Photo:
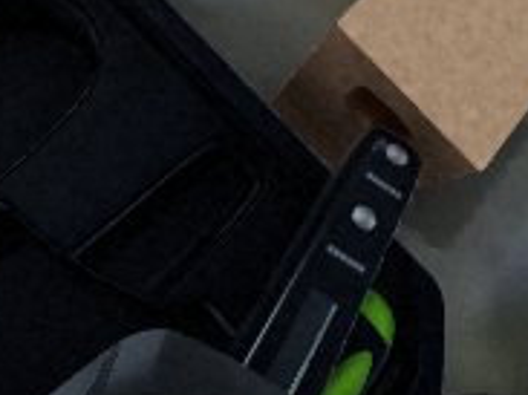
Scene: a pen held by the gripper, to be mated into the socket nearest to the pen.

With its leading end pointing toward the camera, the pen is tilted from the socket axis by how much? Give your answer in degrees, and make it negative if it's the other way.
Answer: 2
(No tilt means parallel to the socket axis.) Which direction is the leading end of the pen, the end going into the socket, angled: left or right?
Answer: left
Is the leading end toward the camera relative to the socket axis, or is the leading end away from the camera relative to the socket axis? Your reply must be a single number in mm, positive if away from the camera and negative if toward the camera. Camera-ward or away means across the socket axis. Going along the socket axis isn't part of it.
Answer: -3.3
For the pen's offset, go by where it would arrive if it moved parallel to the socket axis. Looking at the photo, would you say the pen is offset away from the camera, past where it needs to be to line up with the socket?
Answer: No
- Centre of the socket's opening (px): (379, 119)
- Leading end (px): (395, 139)
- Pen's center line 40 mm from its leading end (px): (303, 314)
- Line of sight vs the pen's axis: 65 deg
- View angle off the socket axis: 62 deg
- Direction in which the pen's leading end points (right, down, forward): [0.47, -0.81, 0.35]
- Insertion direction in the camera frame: [0.62, -0.69, 0.37]
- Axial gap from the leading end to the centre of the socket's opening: 3.1 mm
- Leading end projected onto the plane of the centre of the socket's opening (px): (403, 130)
